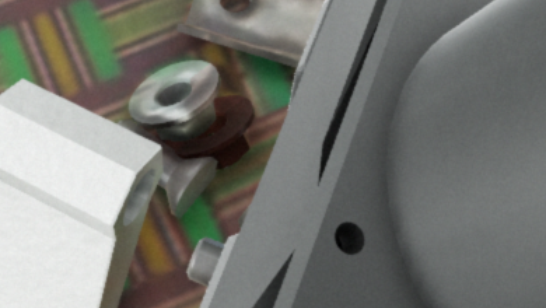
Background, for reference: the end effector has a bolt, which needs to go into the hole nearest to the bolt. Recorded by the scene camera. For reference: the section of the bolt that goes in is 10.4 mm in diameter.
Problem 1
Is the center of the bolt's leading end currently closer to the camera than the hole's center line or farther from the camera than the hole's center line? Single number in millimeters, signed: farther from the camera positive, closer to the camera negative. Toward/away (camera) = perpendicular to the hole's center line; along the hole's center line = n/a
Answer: +5.2

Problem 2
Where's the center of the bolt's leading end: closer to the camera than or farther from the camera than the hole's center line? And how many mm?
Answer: farther, 5.2 mm

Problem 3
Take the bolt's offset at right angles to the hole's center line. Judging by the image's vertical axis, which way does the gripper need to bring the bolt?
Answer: Up

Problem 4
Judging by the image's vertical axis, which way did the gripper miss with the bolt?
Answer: Down
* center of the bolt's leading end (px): (193, 256)
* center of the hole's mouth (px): (139, 197)

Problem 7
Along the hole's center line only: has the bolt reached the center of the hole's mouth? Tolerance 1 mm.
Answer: no
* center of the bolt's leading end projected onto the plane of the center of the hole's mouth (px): (131, 224)
